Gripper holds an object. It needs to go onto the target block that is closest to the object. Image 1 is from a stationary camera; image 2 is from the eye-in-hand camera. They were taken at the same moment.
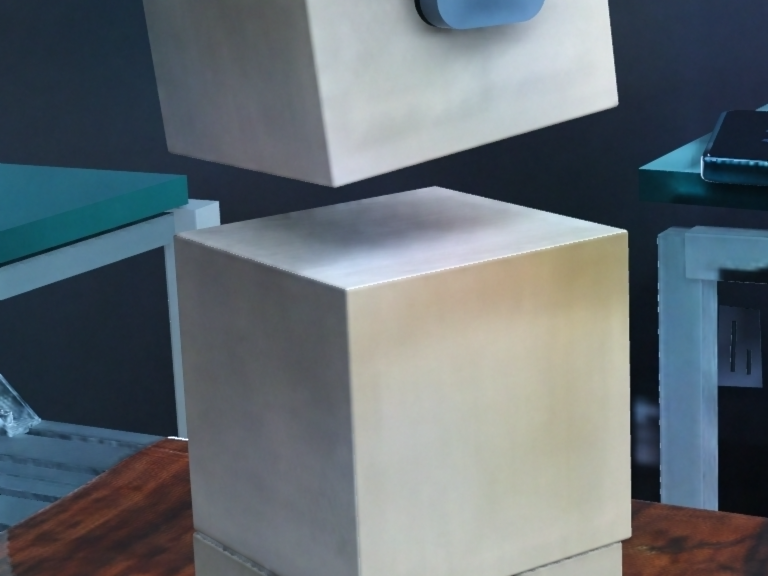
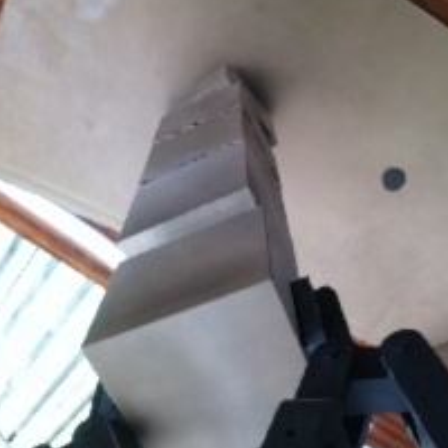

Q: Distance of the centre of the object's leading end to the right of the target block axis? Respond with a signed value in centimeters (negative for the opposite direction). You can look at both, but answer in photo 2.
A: 0.37

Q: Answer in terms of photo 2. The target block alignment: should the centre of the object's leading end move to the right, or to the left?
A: left

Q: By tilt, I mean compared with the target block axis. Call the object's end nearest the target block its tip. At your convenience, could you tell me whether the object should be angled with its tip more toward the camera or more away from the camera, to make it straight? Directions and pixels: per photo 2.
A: Toward

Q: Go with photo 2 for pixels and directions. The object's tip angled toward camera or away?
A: away

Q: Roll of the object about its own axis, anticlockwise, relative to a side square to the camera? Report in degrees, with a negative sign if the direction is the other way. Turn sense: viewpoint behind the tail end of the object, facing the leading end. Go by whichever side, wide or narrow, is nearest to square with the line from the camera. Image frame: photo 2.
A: 26

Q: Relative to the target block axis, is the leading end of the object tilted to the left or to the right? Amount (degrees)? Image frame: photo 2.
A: right, 1°

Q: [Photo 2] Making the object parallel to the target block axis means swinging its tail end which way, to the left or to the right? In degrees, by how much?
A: right, 1°

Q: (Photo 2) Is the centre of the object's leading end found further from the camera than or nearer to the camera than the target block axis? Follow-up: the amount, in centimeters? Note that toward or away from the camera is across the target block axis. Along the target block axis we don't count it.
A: nearer, 0.02 cm

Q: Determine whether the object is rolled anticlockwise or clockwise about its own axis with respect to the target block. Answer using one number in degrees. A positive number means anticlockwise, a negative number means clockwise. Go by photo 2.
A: -1
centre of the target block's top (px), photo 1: (395, 231)
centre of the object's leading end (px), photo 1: (387, 130)
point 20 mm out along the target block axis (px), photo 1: (391, 122)
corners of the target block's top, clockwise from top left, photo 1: (169, 233), (436, 184), (631, 230), (345, 289)
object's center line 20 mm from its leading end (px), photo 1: (371, 21)
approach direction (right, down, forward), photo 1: [0.04, 0.97, 0.24]
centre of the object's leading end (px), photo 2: (221, 300)
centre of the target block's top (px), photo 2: (212, 275)
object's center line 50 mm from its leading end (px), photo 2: (216, 378)
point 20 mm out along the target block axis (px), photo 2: (211, 303)
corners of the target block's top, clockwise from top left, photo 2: (114, 242), (249, 185), (305, 307), (182, 350)
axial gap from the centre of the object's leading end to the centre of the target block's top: 1.80 cm
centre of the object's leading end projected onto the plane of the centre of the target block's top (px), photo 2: (221, 275)
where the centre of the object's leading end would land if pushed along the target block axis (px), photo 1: (392, 227)
